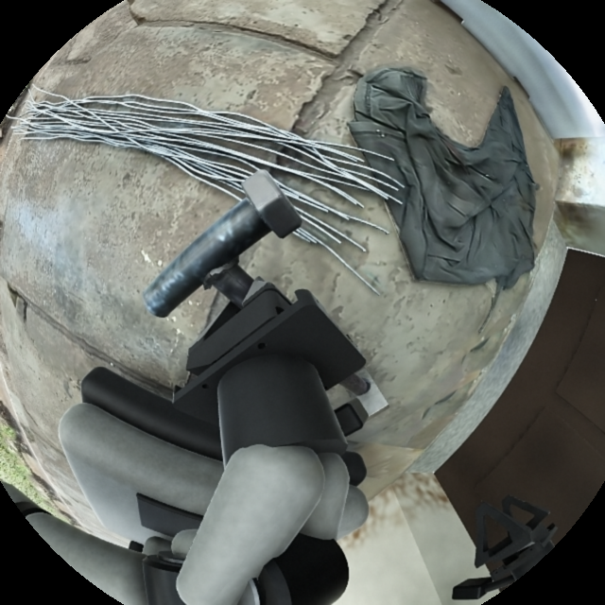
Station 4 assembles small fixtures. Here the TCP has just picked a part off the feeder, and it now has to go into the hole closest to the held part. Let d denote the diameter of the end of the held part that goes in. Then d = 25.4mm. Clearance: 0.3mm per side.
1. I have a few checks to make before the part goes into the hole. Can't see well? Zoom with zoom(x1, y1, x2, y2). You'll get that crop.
zoom(300, 340, 400, 440)
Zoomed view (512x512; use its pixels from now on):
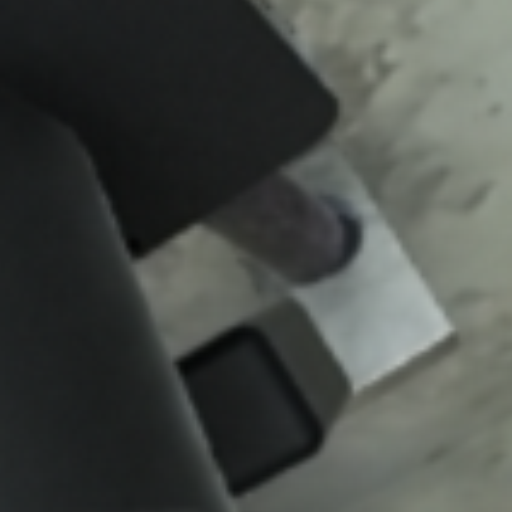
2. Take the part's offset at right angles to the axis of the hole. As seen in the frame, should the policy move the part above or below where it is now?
Above
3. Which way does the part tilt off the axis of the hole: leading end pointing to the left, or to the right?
Right
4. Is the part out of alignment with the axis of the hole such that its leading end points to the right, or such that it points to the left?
Right
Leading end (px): [305, 245]
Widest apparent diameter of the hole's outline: 89 px
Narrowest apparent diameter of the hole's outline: 80 px
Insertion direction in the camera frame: [0.40, 0.58, 0.71]
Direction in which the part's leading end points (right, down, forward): [0.55, 0.57, 0.61]
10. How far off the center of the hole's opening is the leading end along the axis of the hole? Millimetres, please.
Hard to tell from this far: about 0 to 23 mm. A closer look would help.
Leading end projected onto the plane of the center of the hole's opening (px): [306, 248]
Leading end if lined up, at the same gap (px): [316, 233]
